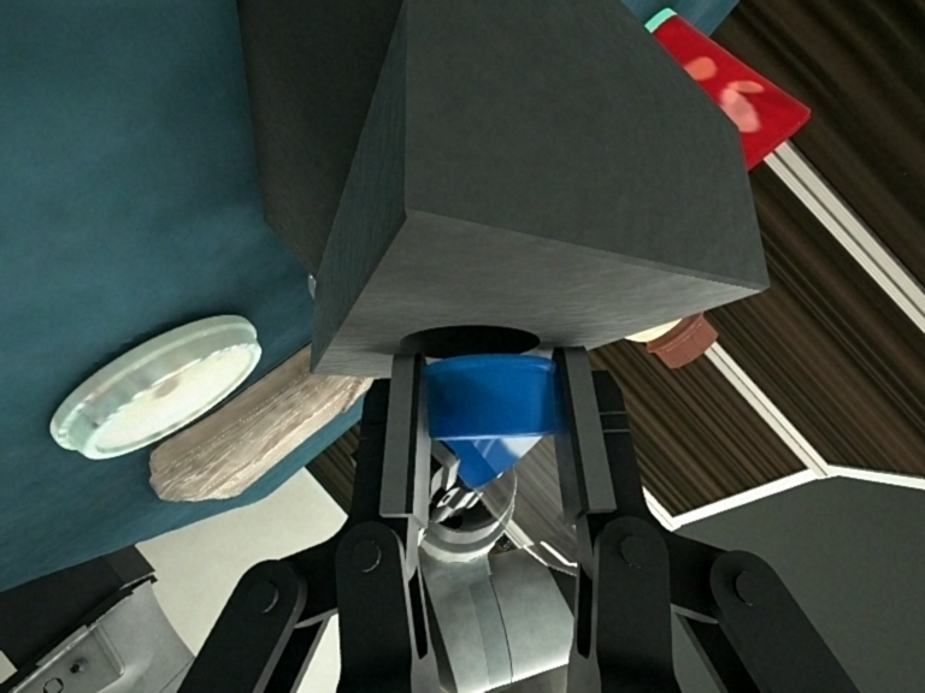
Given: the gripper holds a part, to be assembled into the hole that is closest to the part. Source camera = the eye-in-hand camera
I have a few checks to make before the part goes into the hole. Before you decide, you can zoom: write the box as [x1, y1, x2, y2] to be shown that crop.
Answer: [290, 150, 640, 500]
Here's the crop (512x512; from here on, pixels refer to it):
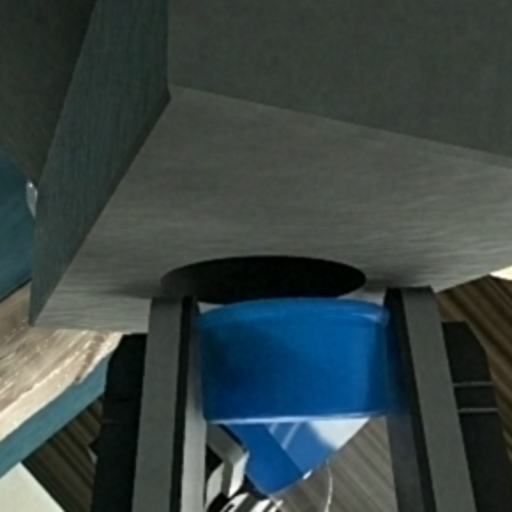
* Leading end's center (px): [291, 314]
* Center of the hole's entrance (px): [262, 284]
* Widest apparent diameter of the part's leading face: 196 px
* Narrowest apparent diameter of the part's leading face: 39 px
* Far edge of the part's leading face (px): [290, 331]
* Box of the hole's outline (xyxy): [159, 255, 365, 306]
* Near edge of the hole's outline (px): [259, 255]
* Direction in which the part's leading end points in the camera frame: [-0.02, -0.97, 0.24]
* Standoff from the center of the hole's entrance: 5 mm
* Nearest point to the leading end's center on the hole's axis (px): [263, 312]
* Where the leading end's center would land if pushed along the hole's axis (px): [290, 287]
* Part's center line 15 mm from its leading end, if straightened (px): [294, 404]

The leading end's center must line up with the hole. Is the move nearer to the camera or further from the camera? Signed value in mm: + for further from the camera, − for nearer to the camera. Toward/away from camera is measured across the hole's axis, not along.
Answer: -2

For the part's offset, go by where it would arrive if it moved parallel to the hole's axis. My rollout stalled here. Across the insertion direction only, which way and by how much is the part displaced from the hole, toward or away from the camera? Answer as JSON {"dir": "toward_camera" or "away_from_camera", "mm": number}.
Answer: {"dir": "away_from_camera", "mm": 2}

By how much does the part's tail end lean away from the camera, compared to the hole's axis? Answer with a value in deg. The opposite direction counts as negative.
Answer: 0

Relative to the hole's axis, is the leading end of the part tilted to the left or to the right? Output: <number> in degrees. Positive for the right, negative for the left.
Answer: 0
